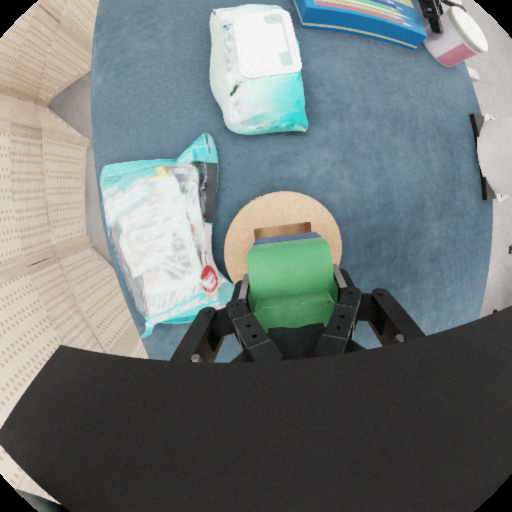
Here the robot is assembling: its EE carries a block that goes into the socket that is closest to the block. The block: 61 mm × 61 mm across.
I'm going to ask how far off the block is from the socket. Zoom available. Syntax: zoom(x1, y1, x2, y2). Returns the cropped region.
zoom(220, 180, 350, 310)
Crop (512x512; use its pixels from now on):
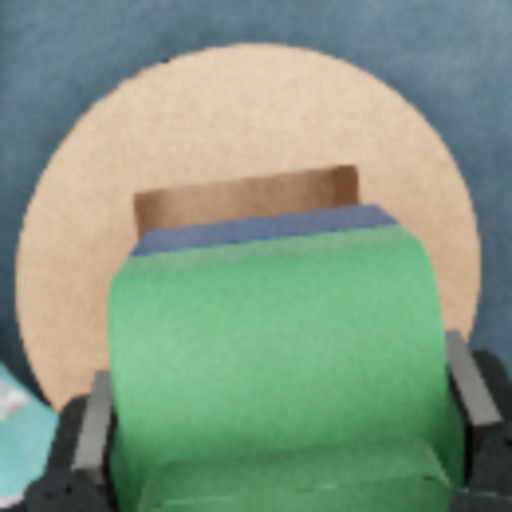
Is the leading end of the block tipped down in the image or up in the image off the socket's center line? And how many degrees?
Down, 1°
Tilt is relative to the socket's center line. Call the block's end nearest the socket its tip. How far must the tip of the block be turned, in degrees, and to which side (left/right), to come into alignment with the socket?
9 degrees, left
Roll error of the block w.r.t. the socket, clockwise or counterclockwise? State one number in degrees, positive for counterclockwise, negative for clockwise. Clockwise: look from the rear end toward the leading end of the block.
1
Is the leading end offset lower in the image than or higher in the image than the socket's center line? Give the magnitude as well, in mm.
Lower, 5.5 mm
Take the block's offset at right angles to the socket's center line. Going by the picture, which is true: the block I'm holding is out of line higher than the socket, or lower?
lower
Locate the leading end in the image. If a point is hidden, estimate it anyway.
[274, 330]
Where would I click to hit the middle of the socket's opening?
[258, 288]
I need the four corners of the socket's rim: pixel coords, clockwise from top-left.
[131, 192], [356, 163], [372, 377], [160, 409]
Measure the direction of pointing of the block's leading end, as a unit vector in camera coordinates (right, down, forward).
[0.11, -0.22, 0.97]
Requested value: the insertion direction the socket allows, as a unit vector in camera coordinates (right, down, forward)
[-0.05, -0.25, 0.97]
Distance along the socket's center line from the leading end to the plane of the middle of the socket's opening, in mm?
Can't tell exactly at this size: probably 20 to 47 mm. A closer look would help.
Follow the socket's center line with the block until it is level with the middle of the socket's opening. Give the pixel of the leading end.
[258, 307]
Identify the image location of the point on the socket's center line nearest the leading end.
[274, 310]
